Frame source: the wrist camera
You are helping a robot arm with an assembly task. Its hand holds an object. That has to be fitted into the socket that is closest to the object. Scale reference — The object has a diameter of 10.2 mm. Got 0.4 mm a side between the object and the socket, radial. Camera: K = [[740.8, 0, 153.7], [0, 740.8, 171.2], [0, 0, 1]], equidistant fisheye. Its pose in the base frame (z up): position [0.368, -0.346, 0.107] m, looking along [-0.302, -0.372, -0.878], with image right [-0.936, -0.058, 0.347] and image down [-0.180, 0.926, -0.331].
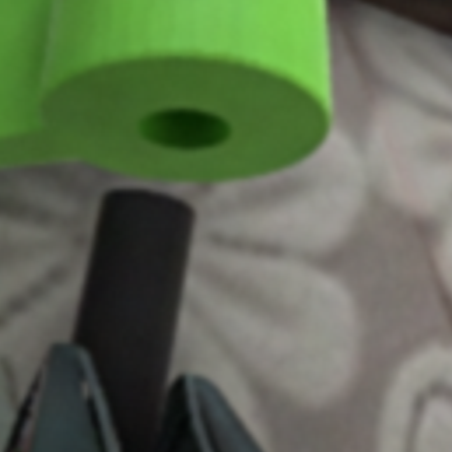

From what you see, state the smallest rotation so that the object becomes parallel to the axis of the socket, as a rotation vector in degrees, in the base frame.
[2, 0, 6]

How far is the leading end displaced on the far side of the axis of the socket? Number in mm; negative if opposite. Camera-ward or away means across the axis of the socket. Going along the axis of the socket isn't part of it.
-6

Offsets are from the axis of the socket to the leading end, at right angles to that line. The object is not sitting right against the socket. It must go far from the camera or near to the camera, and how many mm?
Far from the camera, by 6 mm.

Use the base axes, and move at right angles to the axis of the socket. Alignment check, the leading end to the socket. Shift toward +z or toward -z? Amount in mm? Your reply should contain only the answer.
-z, 4 mm

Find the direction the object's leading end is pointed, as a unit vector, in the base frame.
[-0.11, -0.99, 0.03]
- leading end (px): (148, 207)
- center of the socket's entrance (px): (184, 130)
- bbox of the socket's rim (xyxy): [137, 108, 231, 149]
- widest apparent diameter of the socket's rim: 95 px
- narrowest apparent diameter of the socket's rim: 40 px
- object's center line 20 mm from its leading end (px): (112, 396)
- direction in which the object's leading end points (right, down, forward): [0.17, -0.91, 0.38]
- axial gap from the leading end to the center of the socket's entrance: 12 mm
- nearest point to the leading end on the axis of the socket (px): (179, 225)
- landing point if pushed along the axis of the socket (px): (154, 106)
